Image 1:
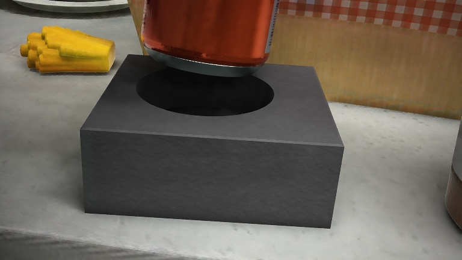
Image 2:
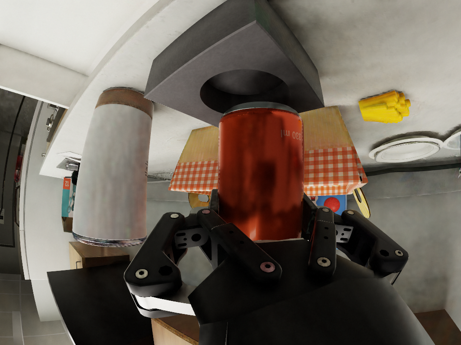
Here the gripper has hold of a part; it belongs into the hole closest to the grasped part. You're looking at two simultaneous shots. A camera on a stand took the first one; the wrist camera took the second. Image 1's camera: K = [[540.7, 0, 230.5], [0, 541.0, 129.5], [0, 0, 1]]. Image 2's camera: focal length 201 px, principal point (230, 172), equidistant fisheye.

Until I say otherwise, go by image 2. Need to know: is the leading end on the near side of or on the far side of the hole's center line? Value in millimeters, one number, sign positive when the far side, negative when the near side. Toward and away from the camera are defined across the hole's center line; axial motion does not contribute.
12.5

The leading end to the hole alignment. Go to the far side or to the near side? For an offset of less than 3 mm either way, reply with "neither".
near side

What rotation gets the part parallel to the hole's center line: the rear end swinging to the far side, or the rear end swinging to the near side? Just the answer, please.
near side

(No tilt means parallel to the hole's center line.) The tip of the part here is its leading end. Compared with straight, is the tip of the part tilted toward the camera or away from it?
The tip is tilted 10.0° toward the camera.

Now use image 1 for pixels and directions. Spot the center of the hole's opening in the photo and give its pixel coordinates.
(205, 88)

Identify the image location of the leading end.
(202, 64)

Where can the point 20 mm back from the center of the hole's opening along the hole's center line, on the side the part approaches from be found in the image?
(207, 49)

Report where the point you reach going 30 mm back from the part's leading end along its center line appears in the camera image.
(211, 5)

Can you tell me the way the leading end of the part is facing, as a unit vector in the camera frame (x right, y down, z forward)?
[-0.17, 0.94, 0.29]

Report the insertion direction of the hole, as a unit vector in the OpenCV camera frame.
[-0.06, 0.90, 0.42]

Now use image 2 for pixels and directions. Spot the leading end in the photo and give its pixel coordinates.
(261, 112)

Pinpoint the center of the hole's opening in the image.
(245, 97)

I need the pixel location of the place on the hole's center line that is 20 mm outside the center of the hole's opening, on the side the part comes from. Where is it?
(245, 120)

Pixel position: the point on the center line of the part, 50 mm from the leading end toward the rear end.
(261, 175)

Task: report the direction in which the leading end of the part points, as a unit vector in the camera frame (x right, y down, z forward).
[0.01, -1.00, 0.00]

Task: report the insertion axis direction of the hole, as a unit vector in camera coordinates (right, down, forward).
[0.03, -0.98, 0.17]

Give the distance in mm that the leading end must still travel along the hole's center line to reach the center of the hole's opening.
6.5 mm

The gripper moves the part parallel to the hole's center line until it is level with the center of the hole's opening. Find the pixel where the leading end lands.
(260, 105)

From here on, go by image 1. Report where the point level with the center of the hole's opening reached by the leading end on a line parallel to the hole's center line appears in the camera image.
(202, 76)

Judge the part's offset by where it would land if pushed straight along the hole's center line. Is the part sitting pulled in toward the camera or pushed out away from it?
Pushed out away from the camera, 17.2 mm.

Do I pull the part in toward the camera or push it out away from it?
Pull it in toward the camera, 17.2 mm.
